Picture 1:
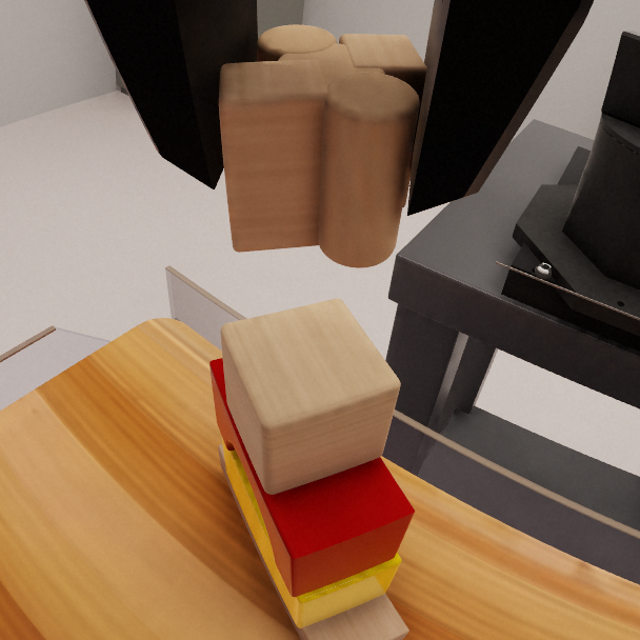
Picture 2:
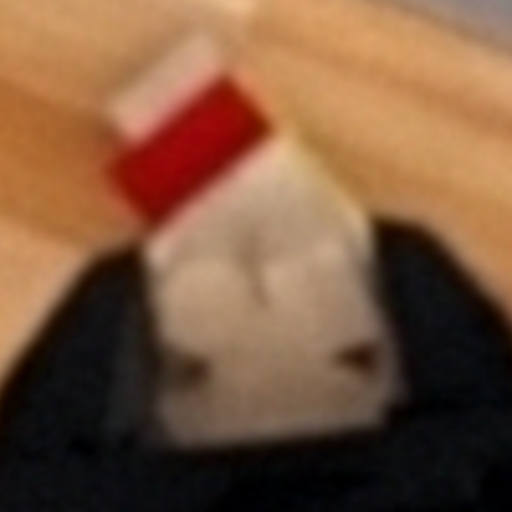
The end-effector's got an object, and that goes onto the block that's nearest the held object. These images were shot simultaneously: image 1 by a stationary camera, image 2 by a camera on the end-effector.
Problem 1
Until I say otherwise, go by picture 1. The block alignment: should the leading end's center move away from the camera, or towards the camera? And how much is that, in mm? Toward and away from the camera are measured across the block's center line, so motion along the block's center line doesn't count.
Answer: towards, 0.3 mm

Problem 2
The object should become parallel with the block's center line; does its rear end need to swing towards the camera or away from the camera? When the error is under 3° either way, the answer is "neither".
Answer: away

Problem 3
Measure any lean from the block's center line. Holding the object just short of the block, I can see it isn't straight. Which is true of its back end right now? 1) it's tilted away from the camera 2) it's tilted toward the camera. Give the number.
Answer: 2

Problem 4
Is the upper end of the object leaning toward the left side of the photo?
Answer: Yes
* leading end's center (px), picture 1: [320, 205]
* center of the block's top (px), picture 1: [307, 351]
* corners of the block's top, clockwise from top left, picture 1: [218, 320], [341, 294], [404, 381], [264, 425]
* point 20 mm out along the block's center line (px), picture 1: [314, 275]
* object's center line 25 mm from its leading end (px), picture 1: [326, 67]
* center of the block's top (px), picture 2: [268, 264]
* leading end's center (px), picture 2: [267, 292]
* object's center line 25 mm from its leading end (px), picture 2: [266, 358]
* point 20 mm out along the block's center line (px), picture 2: [268, 280]
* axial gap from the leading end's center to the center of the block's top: 34.4 mm
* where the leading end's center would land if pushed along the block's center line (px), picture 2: [267, 262]
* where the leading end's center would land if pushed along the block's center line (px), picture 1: [307, 350]

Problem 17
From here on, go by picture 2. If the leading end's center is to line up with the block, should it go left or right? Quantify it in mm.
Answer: right, 0.1 mm

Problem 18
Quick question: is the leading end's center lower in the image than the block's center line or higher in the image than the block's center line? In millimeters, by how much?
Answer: higher, 0.3 mm
